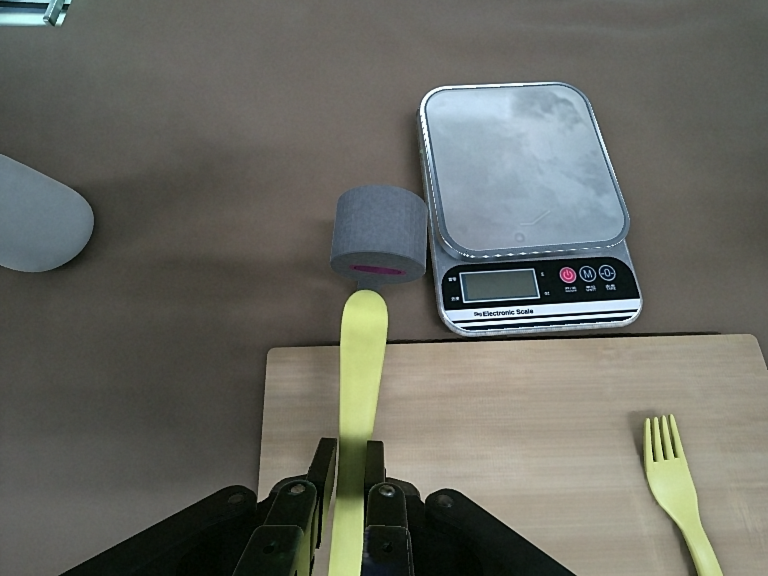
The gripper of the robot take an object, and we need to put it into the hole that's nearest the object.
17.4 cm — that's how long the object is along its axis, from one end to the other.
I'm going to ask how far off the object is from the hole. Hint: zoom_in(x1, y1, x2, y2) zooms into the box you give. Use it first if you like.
zoom_in(250, 160, 530, 440)
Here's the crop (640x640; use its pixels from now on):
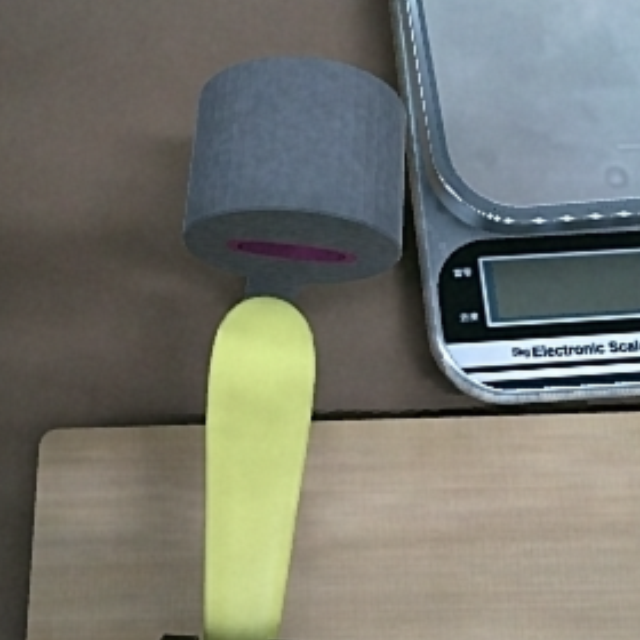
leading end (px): (269, 297)
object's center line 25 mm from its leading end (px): (259, 406)
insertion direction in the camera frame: [0.07, -0.96, 0.28]
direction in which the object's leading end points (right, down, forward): [0.07, -0.95, 0.30]
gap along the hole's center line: 12.1 mm
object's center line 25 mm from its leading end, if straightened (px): (260, 407)
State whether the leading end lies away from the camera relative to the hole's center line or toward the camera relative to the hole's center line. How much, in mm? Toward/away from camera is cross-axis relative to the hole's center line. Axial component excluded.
1.7 mm toward
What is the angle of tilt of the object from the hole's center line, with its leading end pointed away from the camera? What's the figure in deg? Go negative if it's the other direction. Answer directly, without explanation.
1
